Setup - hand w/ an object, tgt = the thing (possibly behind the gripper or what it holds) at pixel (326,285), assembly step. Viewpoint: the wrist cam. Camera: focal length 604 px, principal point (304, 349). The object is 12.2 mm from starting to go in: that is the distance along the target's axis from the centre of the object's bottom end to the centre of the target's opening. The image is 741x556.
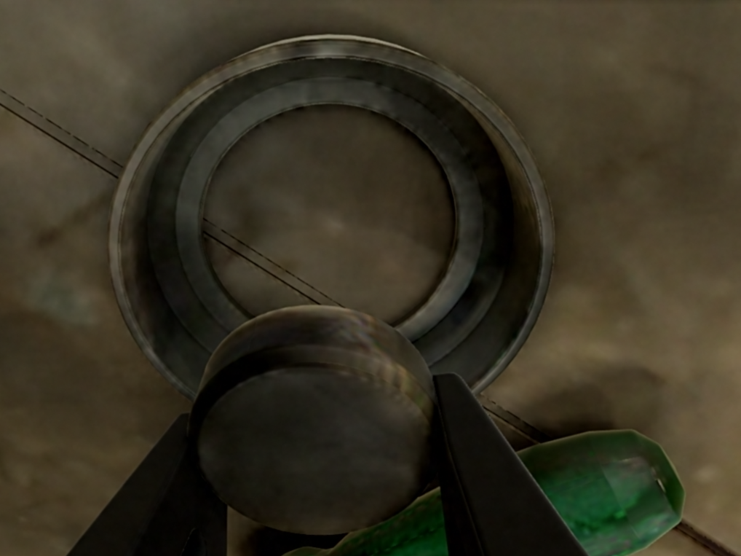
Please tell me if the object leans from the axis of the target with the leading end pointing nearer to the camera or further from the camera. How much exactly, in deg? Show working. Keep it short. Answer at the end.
If it were straight, the object would be seen about 39° from end-on
It's seen about 41° from end-on
Its tail end leans 41 - 39 = 2° further from the camera, so its leading end points nearer to the camera
Answer: 2 degrees nearer
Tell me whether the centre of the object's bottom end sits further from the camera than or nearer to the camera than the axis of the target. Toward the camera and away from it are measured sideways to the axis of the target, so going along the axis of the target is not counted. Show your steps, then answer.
Leading end at (317, 401), target at (326, 285)
Gap along the axis ≈ 12.2 mm
Pushed straight in, it lands at (319, 350)
Its miss has a component of 65.9 px further from the camera
Scale that way ≈ 5.77 px/mm
Offset = 65.9 / 5.77 = 11.4 mm
Answer: further
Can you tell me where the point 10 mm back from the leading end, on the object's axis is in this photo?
(314, 454)
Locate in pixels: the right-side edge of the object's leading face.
(433, 406)
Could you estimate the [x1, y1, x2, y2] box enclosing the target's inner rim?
[119, 58, 539, 438]
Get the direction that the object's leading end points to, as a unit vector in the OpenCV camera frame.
[0.05, -0.58, 0.81]
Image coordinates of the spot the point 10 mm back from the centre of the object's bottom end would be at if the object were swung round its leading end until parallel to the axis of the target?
(315, 453)
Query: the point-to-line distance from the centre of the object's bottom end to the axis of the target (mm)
11.5
